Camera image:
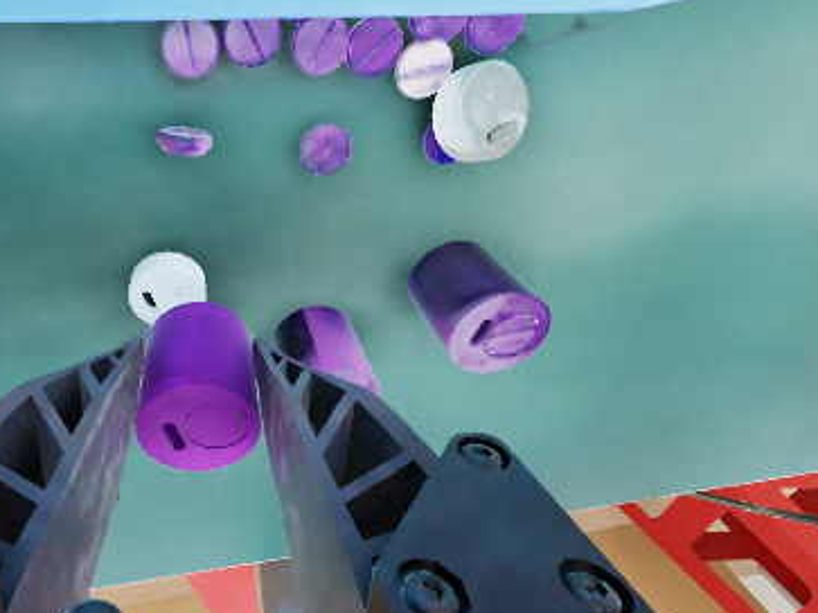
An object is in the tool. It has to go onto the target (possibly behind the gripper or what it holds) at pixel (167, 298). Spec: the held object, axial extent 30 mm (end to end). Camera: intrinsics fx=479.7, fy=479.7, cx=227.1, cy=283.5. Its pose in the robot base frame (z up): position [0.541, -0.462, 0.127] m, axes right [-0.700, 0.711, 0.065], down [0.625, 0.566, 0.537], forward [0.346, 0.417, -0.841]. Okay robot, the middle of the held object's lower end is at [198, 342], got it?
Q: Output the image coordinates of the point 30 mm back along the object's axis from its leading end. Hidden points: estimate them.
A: [198, 431]
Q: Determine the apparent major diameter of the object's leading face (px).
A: 102 px
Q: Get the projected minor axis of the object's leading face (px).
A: 79 px
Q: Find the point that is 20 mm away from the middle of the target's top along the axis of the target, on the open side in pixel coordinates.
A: [164, 341]
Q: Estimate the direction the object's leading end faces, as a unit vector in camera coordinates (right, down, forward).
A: [-0.05, -0.53, 0.84]
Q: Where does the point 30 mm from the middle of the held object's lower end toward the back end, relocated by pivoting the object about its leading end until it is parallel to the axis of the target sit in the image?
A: [201, 431]
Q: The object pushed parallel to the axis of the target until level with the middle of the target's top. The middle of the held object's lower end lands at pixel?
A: [198, 304]
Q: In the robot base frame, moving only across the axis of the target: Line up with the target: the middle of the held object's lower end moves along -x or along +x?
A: +x
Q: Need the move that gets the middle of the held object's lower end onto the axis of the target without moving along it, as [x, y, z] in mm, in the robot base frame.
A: [4.4, -8.2, 0.0]
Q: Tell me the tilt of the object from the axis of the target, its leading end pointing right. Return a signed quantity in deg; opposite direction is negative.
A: 1
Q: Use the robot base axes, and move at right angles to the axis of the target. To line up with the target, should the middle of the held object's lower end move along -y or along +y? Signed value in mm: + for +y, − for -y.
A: -8.2
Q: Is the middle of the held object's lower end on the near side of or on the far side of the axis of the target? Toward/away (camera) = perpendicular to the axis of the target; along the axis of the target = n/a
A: far side
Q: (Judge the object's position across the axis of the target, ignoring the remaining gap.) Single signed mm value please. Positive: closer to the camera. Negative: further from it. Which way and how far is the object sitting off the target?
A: -2.0
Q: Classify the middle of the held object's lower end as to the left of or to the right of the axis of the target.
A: right
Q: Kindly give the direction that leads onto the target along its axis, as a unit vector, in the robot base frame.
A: [0.00, 0.00, -1.00]
